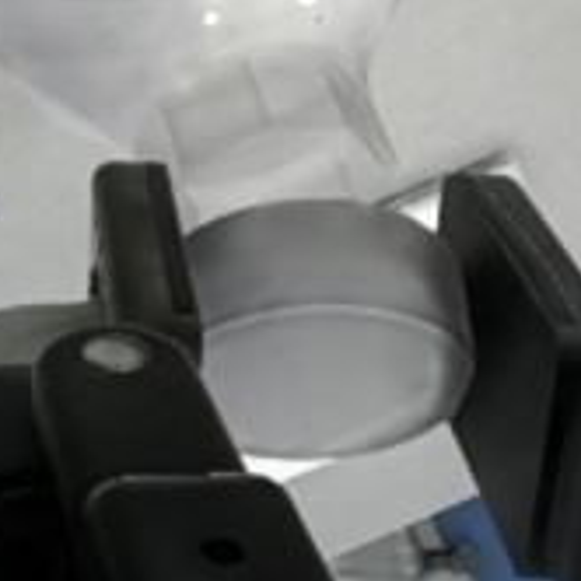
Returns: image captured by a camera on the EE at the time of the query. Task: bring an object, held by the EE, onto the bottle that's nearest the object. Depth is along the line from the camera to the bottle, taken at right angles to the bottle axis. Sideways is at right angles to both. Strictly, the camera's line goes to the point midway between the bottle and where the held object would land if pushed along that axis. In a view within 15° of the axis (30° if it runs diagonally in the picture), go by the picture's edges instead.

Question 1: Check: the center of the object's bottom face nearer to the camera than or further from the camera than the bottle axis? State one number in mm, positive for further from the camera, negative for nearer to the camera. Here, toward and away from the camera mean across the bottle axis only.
3
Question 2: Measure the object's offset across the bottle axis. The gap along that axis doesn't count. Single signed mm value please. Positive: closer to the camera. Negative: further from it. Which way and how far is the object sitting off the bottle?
-3
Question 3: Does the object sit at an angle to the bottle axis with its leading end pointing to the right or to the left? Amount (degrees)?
Right, 11°
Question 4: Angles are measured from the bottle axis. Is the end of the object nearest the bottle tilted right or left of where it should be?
right
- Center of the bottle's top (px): [277, 196]
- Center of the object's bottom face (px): [301, 282]
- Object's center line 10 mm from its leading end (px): [311, 372]
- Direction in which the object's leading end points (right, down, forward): [0.05, -0.78, 0.62]
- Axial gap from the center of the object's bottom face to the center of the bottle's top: 8 mm
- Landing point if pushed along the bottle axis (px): [277, 215]
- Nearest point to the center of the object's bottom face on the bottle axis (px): [301, 263]
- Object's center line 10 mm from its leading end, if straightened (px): [332, 368]
